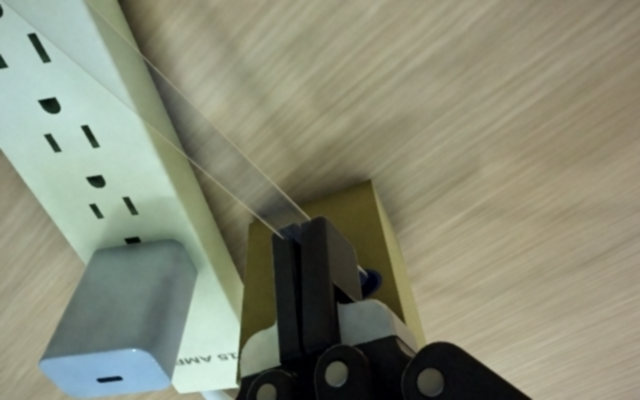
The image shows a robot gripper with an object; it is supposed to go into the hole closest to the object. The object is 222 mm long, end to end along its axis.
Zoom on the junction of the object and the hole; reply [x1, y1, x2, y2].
[290, 220, 390, 320]
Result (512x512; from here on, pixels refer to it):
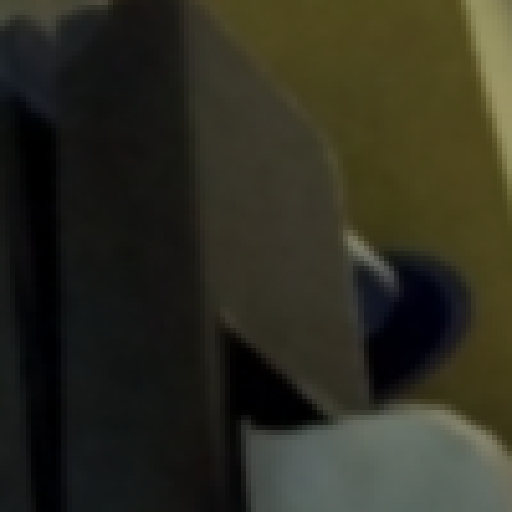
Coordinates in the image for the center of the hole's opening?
(342, 333)
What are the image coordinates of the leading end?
(327, 311)
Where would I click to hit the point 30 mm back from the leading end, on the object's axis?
(84, 92)
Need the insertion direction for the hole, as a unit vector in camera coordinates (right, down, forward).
[0.39, 0.71, 0.59]
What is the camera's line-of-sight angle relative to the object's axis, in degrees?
35°
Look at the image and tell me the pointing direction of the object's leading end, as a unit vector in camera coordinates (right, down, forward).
[0.48, 0.51, 0.72]
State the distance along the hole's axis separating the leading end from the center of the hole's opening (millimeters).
2 mm
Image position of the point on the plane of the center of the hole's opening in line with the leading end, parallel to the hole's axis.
(340, 335)
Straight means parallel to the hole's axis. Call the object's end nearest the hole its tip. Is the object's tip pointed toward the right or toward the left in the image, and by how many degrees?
Toward the right, 10°
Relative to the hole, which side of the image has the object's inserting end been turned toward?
Right
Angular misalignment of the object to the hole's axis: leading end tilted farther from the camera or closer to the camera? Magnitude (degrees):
farther, 10°
